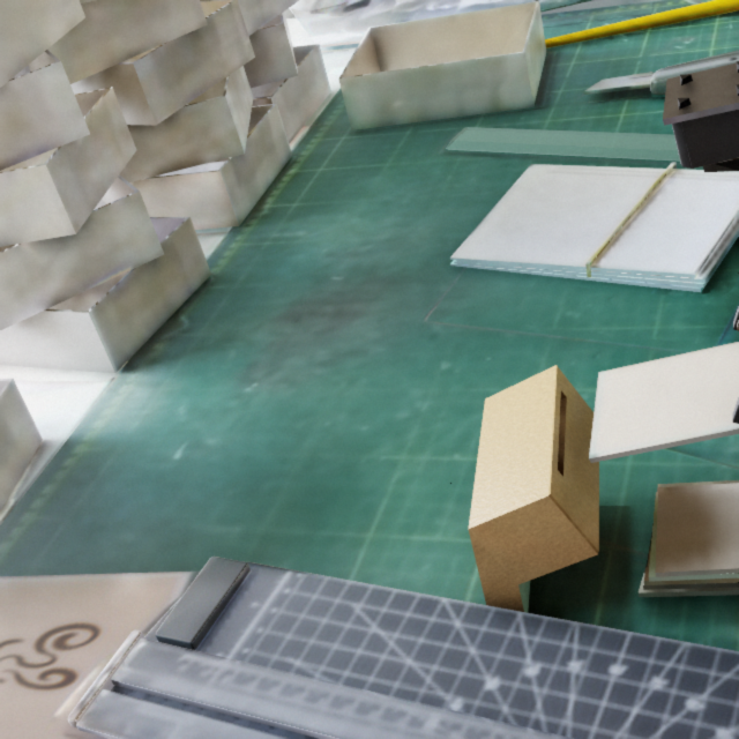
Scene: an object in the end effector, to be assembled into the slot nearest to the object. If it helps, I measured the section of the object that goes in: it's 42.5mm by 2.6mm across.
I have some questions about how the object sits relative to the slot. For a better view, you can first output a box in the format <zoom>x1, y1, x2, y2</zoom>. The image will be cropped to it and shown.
<zoom>459, 300, 739, 580</zoom>
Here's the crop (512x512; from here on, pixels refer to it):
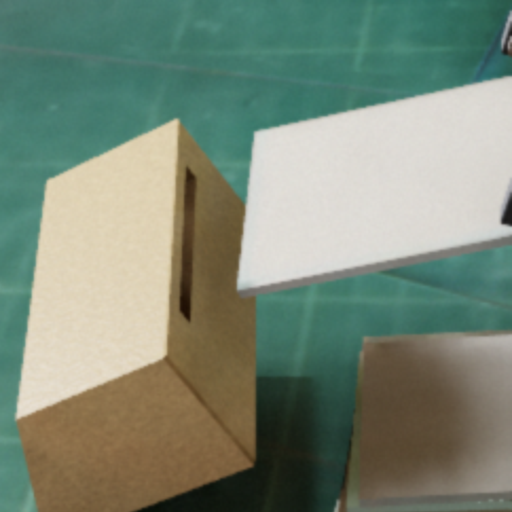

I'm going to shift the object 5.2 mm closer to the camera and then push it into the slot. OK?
Not yet. Swing the object's tail end 12° up in the image and 2° closer to the camera, pivoting on its leading end. Turn it 5° clockwise, as seen from its tail end. Then make that move, and push it straight in.
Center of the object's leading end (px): (245, 213)
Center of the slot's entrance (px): (187, 240)
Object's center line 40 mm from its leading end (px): (449, 170)
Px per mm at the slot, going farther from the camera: 1.9
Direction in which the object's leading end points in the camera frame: [-0.86, 0.22, 0.46]
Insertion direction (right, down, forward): [-0.78, 0.41, 0.47]
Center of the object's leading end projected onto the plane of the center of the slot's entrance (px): (195, 234)
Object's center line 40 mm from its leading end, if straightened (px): (432, 129)
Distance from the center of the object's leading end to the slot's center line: 5.2 mm
